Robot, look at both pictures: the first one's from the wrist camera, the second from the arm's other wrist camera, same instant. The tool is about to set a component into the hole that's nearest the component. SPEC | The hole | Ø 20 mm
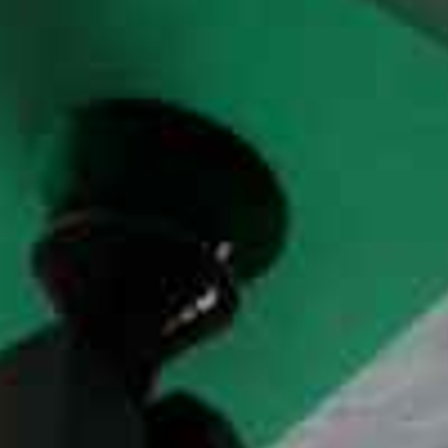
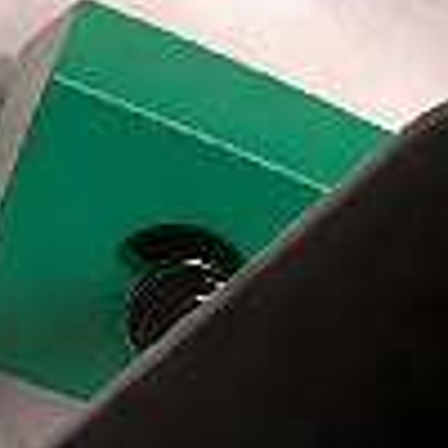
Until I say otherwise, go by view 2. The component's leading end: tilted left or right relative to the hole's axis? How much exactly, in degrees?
left, 16°
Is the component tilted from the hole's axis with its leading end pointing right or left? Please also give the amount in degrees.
left, 16°
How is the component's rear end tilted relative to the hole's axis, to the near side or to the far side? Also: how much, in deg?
near side, 5°
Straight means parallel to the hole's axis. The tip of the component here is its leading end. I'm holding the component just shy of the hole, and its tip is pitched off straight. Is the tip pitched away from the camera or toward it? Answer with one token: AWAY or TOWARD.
AWAY
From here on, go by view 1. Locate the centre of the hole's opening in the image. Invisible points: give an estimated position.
(160, 200)
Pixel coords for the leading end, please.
(146, 235)
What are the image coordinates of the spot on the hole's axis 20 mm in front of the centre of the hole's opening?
(71, 402)
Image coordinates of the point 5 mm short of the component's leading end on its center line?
(130, 294)
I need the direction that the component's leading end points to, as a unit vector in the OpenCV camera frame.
[0.26, -0.76, 0.60]
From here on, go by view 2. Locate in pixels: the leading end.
(179, 300)
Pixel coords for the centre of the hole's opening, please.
(177, 284)
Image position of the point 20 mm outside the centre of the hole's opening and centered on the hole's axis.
(166, 392)
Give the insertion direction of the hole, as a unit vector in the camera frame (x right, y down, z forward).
[0.08, -0.63, 0.77]
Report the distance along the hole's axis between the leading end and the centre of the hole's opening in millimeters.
3.4 mm
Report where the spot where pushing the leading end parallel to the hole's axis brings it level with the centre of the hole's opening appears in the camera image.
(180, 284)
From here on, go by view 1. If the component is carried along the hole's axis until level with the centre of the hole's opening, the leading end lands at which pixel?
(159, 204)
